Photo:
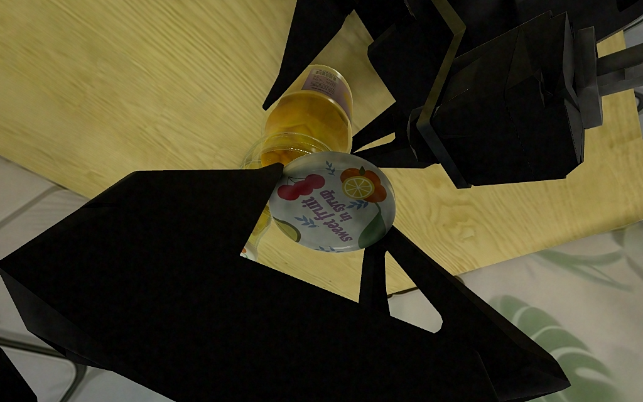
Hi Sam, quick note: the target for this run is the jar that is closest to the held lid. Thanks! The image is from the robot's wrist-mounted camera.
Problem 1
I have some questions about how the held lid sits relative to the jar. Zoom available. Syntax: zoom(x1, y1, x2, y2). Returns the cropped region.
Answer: zoom(240, 20, 580, 360)
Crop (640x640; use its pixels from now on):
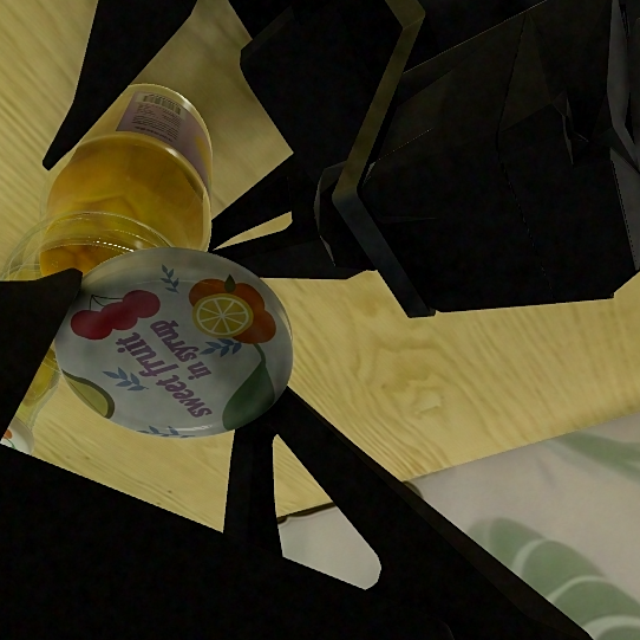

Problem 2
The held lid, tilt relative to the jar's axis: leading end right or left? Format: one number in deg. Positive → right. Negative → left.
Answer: 1

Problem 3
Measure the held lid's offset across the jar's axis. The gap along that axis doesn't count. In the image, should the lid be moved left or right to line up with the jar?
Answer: Left

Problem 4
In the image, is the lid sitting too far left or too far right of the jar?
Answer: Right
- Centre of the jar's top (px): (95,323)
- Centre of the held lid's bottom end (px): (172,347)
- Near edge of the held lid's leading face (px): (201,248)
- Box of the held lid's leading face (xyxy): [60, 245, 292, 418]
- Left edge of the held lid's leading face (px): (59,323)
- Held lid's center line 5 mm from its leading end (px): (171,360)
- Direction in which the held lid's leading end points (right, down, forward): [0.11, -0.67, 0.73]
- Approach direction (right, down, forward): [0.10, -0.69, 0.72]
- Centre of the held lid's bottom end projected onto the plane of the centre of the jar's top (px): (174,329)
